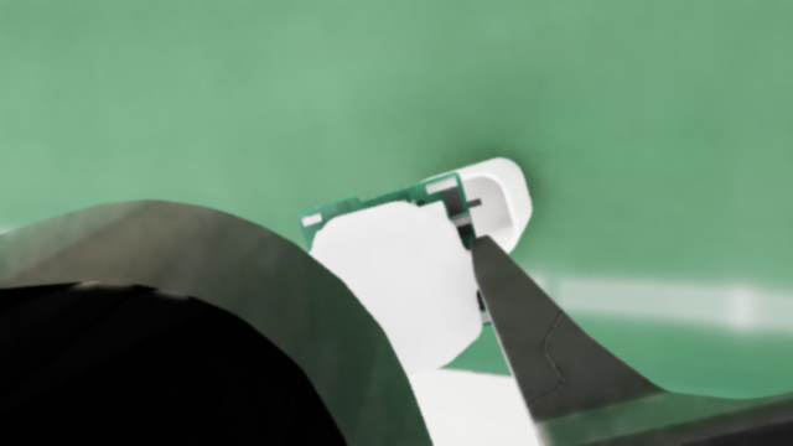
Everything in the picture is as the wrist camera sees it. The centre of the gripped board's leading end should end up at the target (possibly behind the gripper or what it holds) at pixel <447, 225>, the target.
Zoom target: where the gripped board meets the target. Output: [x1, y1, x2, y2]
[260, 86, 620, 446]
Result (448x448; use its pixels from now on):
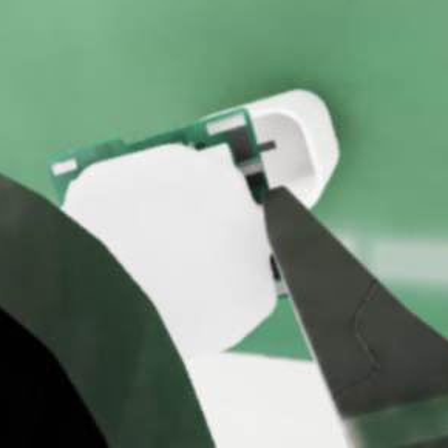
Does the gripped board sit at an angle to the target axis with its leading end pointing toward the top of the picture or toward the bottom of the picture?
Up
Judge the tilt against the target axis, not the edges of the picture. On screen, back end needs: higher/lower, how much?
Higher, 7°
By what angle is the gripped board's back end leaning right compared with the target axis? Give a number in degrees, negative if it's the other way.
13
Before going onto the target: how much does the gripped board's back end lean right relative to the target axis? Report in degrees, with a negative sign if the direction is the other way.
13
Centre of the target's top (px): (233, 174)
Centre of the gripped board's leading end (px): (175, 232)
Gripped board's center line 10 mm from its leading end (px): (172, 256)
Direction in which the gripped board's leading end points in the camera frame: [0.07, -0.31, 0.95]
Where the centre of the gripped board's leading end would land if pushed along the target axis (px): (246, 167)
